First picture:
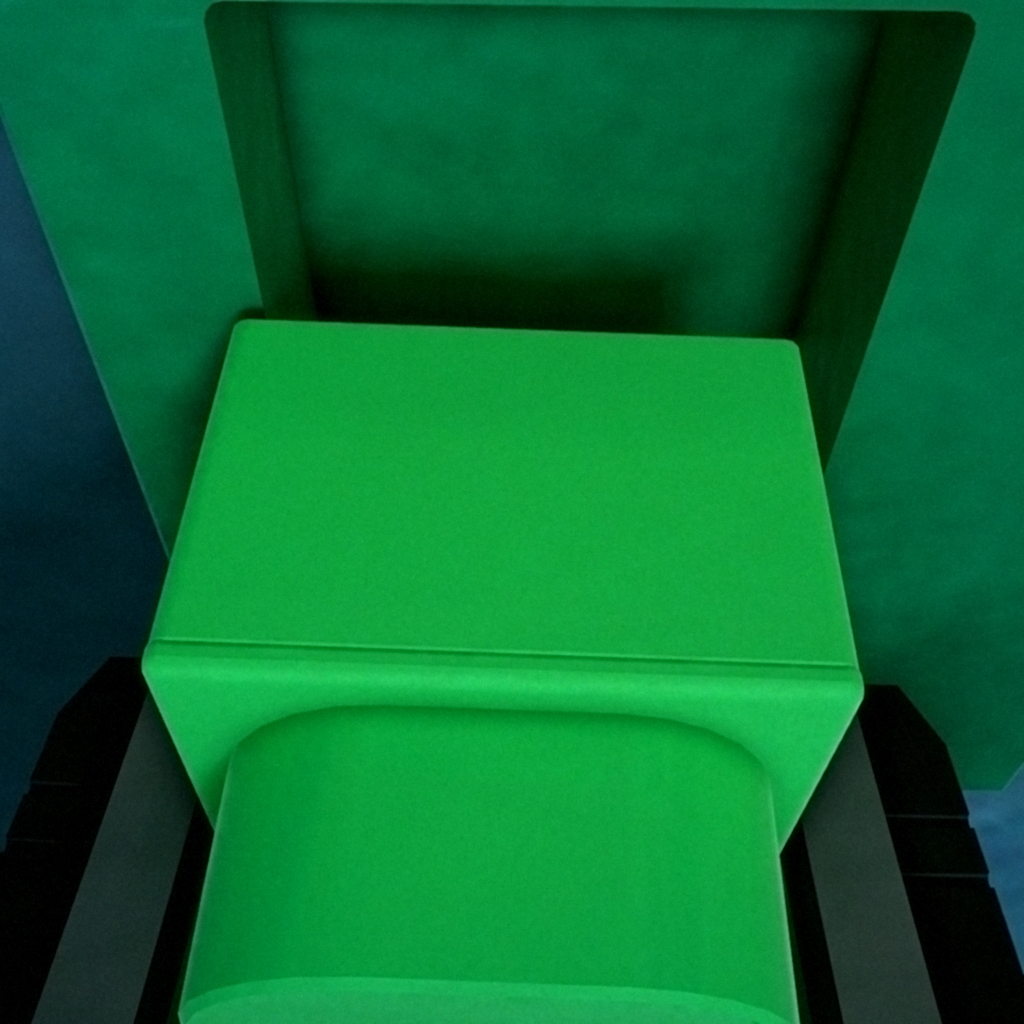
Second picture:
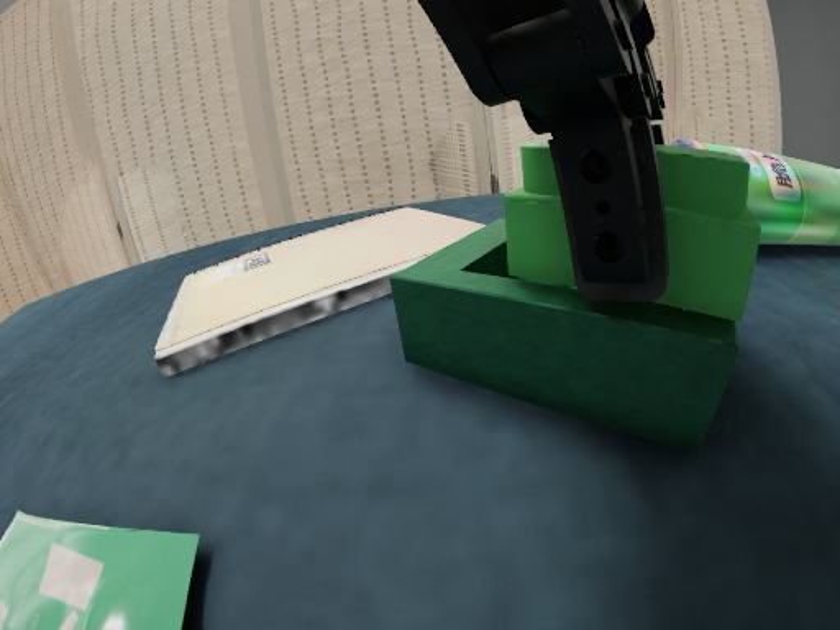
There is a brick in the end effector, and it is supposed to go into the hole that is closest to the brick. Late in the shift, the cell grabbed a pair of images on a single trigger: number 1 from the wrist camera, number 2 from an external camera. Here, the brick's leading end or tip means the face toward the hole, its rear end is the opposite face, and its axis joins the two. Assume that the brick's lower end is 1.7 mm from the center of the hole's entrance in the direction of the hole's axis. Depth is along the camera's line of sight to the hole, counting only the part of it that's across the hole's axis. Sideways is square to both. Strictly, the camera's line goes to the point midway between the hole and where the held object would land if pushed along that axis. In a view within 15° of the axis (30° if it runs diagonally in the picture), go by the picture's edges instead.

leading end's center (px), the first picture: (505, 635)
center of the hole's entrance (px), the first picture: (559, 487)
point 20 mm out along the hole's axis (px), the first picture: (565, 756)
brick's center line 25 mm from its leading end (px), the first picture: (492, 965)
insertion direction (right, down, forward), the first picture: [0.01, -0.78, 0.63]
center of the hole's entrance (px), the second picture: (581, 265)
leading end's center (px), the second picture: (630, 272)
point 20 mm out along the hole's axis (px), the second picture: (581, 200)
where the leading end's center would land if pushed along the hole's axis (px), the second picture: (629, 277)
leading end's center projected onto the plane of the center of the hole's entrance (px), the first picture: (506, 617)
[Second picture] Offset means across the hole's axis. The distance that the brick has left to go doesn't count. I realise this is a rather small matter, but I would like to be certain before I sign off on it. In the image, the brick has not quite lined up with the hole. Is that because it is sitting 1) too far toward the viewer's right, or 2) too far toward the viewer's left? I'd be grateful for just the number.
1
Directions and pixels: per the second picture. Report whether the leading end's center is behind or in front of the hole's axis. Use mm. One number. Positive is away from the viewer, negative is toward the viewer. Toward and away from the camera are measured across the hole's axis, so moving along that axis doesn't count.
-6.5
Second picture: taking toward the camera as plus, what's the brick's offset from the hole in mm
+6.5 mm
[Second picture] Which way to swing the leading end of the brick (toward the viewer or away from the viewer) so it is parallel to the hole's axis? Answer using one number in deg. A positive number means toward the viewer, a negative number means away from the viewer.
1
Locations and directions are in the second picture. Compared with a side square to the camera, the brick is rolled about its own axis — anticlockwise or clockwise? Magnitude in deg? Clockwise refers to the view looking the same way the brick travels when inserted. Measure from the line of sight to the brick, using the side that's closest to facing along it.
clockwise, 7°
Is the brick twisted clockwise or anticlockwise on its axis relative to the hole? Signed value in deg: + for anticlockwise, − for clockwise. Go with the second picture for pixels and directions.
-1
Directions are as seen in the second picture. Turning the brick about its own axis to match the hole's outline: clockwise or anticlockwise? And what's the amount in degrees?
anticlockwise, 1°
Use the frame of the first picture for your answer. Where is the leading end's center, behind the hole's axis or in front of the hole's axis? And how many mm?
behind, 15.8 mm
